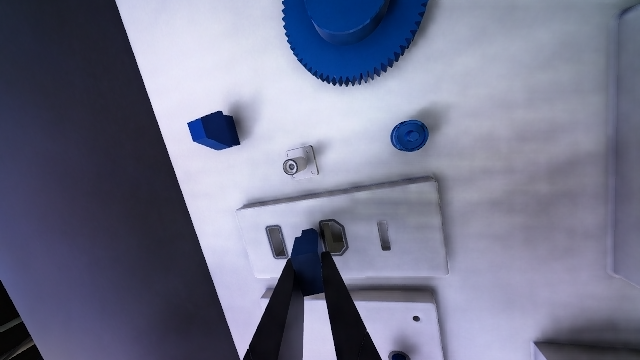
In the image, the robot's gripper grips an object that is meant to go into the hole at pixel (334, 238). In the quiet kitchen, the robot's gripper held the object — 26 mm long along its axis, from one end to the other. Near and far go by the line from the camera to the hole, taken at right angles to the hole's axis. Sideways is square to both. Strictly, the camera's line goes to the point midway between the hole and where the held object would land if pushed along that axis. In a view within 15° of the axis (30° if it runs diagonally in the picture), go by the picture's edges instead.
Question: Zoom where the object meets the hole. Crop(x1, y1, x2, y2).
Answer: crop(250, 180, 350, 280)
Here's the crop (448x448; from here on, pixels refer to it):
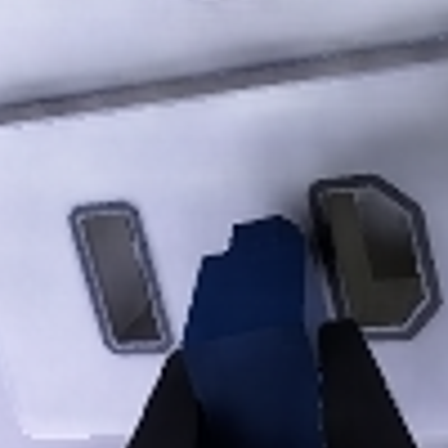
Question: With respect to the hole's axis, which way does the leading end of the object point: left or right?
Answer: Left
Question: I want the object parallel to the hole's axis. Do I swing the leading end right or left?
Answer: Right
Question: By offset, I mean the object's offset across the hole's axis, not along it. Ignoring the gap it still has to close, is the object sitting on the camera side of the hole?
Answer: No
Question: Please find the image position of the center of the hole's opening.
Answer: x=376, y=259
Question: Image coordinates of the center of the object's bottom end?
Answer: x=280, y=275
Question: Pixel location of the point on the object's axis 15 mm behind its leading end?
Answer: x=275, y=351
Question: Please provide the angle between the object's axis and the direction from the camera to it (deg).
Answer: 32
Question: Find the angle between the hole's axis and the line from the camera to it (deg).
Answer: 31
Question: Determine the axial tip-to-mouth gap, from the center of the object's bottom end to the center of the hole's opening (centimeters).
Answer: 0.3
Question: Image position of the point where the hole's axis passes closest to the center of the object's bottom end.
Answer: x=372, y=271
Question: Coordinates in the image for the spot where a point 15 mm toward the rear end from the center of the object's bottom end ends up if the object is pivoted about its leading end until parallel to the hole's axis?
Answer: x=239, y=345
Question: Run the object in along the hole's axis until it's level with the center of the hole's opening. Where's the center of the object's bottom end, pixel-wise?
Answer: x=287, y=263
